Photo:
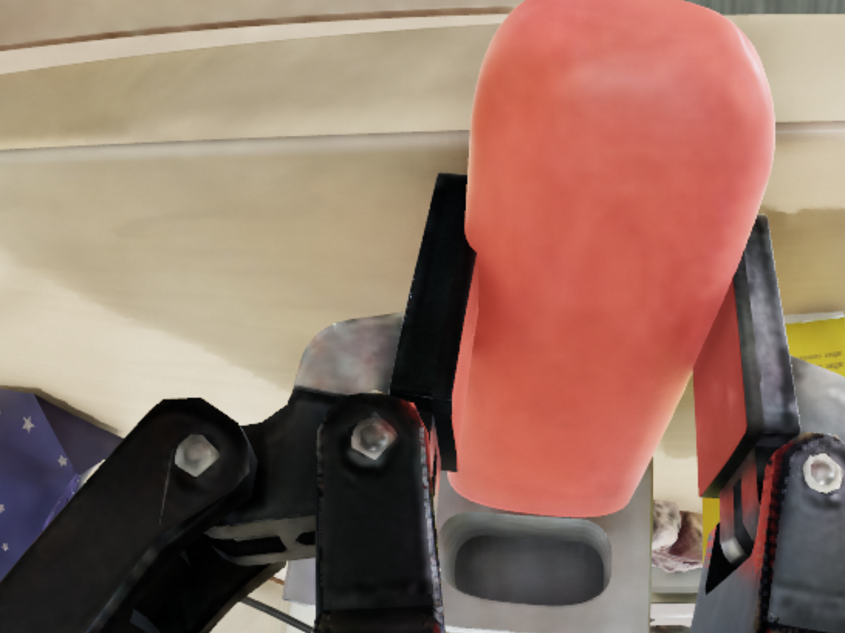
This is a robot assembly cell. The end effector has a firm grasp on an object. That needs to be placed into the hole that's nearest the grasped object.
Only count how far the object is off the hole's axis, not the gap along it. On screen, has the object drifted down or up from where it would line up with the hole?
Up
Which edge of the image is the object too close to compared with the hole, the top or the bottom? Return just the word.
top
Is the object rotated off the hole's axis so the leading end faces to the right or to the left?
Left
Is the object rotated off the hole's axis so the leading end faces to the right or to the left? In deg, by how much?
Left, 7.0 degrees
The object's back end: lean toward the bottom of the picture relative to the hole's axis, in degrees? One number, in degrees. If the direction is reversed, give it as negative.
-8.0
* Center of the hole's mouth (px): (523, 559)
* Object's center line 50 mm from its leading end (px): (570, 356)
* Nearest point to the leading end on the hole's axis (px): (518, 547)
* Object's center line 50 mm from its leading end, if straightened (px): (533, 393)
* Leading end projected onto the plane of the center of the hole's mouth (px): (542, 490)
